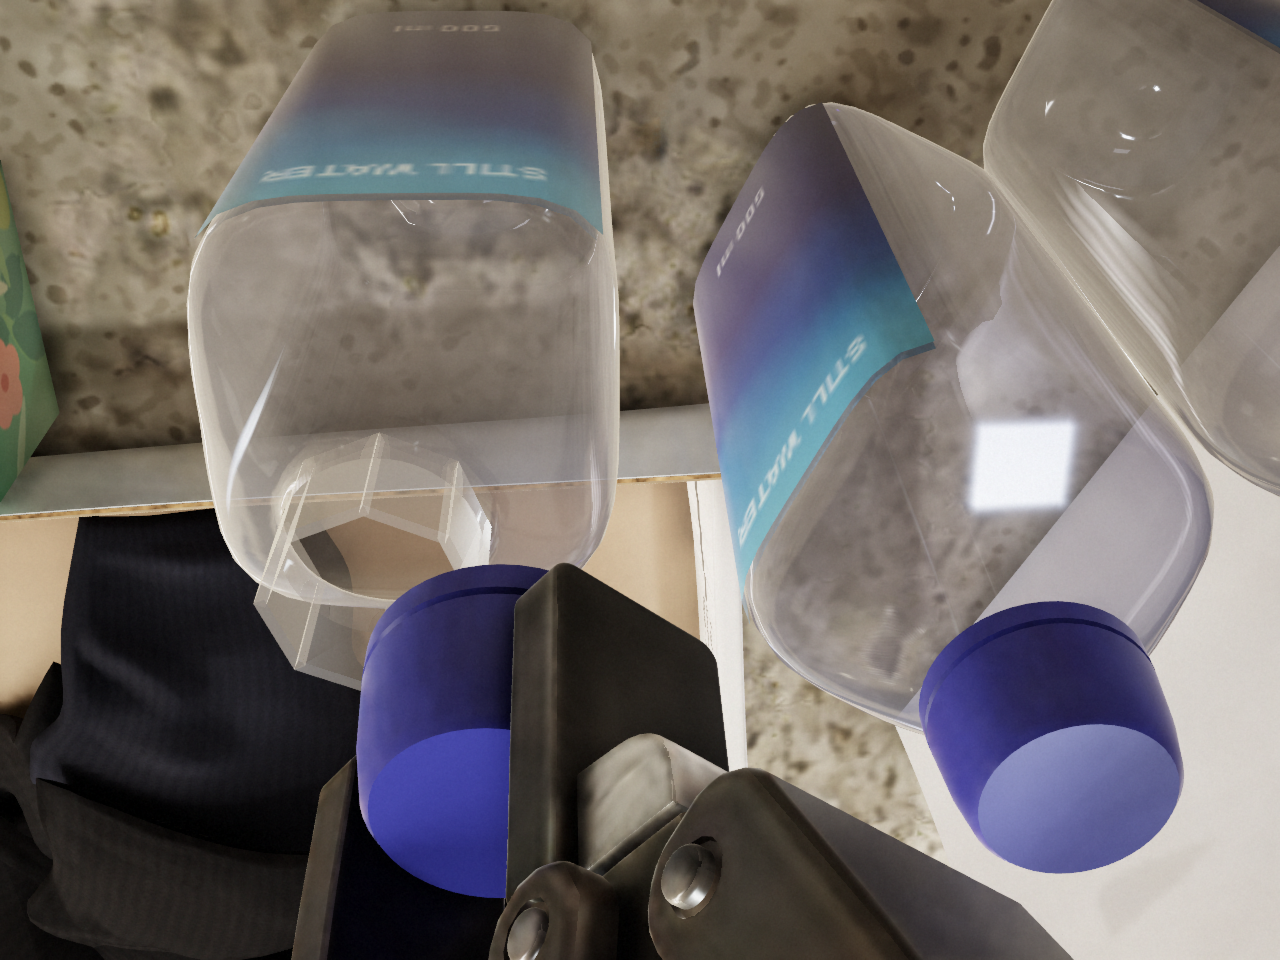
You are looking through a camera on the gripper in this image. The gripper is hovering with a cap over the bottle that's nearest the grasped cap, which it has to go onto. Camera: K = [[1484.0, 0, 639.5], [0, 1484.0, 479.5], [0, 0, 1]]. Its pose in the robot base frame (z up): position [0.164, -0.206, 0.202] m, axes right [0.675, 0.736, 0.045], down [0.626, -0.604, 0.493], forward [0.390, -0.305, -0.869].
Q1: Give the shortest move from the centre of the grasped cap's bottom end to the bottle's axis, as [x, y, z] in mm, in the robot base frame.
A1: [-13.4, -9.4, 0.0]
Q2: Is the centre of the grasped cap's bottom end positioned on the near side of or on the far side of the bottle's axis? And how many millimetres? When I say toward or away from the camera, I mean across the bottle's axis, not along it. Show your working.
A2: Leading end at [508, 668], bottle at [370, 603]
Gap along the axis ≈ 8.3 mm
Pushed straight on, it lands at [511, 625]
Its miss has a component of 5.8 px to the far side
Scale that way ≈ 7.14 px/mm
Offset = 5.8 / 7.14 = 0.8 mm
So: 0.8 mm to the far side
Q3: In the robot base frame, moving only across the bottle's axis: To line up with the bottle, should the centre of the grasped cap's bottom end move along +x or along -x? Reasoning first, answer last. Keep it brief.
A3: Move right ≈ -16.3 mm, along [0.79, 0.61, 0.00]
Move to the far side ≈ -0.8 mm, along [0.61, -0.79, 0.00]
x: -16.3 × 0.79 + -0.8 × 0.61 = -13.4 mm
So: -x
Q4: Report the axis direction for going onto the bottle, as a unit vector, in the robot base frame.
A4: [0.00, 0.00, -1.00]
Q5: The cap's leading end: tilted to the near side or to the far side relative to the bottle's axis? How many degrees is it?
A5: 7° to the near side
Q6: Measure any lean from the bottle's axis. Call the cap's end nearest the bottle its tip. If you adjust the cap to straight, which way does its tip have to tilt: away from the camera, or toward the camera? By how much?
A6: Away from the camera, 7 degrees
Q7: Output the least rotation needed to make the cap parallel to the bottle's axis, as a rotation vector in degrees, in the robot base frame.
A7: [-6, -3, 0]
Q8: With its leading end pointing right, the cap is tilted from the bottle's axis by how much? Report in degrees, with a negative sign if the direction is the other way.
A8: 1
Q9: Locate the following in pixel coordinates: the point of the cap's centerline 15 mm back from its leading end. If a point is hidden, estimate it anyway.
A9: [498, 768]
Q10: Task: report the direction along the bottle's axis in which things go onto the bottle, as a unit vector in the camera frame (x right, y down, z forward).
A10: [-0.04, -0.49, 0.87]
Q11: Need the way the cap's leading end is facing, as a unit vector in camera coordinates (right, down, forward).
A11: [0.00, -0.59, 0.81]
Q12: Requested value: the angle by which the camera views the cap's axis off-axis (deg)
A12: 44
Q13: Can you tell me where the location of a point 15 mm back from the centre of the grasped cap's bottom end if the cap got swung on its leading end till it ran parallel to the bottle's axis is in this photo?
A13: [504, 756]
